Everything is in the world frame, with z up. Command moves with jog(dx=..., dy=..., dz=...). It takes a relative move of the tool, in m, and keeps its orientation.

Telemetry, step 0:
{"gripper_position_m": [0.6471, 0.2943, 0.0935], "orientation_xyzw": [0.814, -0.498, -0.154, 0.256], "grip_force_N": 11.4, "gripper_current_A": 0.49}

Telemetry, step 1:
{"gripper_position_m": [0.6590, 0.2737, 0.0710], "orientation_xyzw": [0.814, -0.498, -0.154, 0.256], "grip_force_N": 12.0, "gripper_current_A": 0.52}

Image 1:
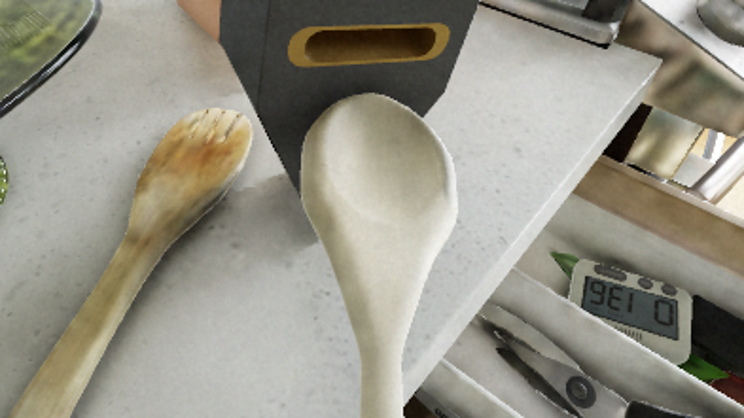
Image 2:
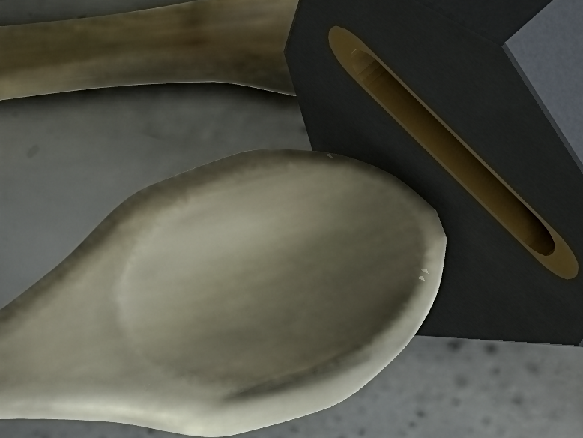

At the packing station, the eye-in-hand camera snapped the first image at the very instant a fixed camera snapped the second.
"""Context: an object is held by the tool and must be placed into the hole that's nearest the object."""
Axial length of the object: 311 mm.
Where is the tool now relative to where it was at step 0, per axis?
[0.0119, -0.0206, -0.0225]
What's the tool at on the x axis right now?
0.6590
